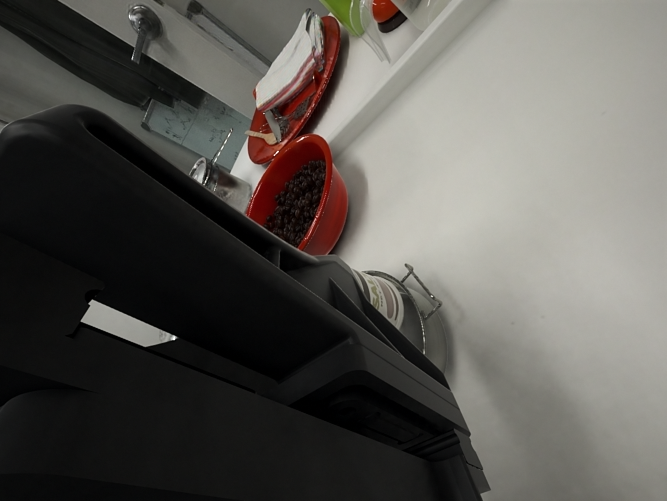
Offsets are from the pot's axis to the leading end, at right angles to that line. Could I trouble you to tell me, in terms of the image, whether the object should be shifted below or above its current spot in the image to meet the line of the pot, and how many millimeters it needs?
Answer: Below, 20.6 mm
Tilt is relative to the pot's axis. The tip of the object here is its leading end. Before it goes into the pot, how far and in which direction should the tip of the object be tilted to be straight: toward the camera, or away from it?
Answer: 15° toward the camera
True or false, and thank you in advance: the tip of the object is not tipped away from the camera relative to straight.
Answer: False
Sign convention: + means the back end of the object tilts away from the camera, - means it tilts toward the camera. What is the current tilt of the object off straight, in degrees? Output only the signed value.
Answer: -15
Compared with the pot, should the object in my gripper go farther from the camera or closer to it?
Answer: It should go farther from the camera.
